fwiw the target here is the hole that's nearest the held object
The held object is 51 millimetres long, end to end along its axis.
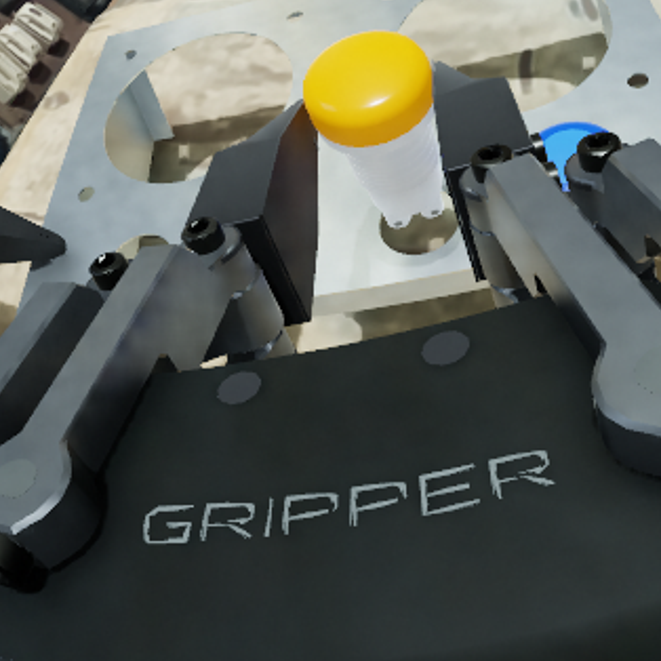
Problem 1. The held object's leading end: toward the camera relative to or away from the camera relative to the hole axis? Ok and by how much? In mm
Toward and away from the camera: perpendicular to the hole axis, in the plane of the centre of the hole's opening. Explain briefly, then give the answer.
Bottom at (414, 206), hole at (419, 220)
Gap along the axis ≈ 8.1 mm
Pushed straight in, it lands at (421, 224)
Its miss has a component of 4.9 px toward the camera
Scale that way ≈ 3.05 px/mm
Offset = 4.9 / 3.05 = 1.6 mm
Answer: Toward, 1.6 mm
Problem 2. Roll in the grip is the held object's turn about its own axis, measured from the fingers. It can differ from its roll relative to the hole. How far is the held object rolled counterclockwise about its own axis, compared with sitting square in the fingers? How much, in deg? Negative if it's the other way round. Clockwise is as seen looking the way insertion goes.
4
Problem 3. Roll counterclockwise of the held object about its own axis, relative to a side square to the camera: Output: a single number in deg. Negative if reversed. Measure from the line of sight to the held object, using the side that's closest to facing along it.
-4
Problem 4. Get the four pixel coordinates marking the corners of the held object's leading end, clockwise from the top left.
(383, 197), (435, 181), (446, 215), (392, 232)
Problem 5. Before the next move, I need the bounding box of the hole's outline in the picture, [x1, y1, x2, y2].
[378, 187, 460, 255]
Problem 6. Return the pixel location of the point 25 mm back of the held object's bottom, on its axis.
(390, 144)
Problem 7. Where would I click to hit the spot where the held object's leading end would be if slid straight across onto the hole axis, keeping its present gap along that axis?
(411, 202)
